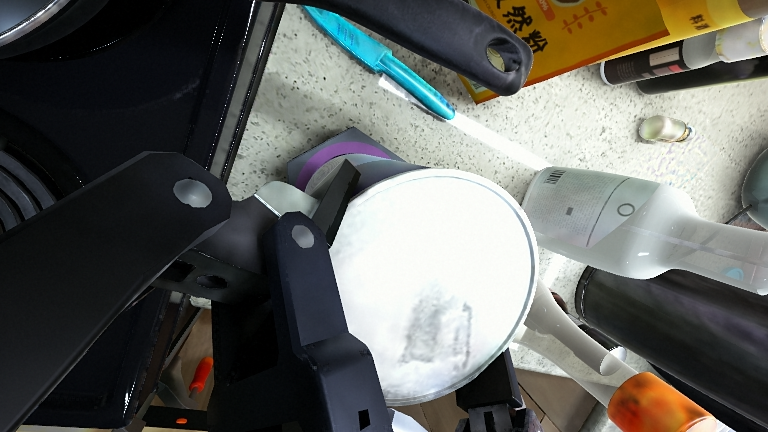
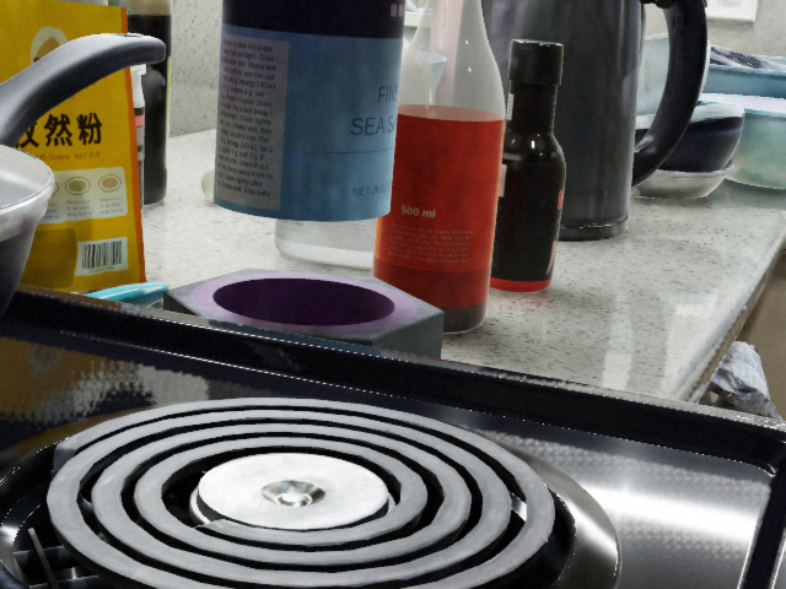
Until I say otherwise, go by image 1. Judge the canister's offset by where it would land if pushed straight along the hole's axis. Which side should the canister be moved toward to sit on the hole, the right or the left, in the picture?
right

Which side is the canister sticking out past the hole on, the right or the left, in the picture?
left

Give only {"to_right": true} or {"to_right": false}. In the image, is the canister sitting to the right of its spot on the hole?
{"to_right": false}

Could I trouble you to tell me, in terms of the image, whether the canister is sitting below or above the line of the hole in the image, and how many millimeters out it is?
Above, 4 mm

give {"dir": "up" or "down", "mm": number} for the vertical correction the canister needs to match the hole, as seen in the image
{"dir": "down", "mm": 4}

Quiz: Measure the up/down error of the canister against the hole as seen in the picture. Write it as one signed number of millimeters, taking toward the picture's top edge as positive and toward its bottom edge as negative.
+4 mm
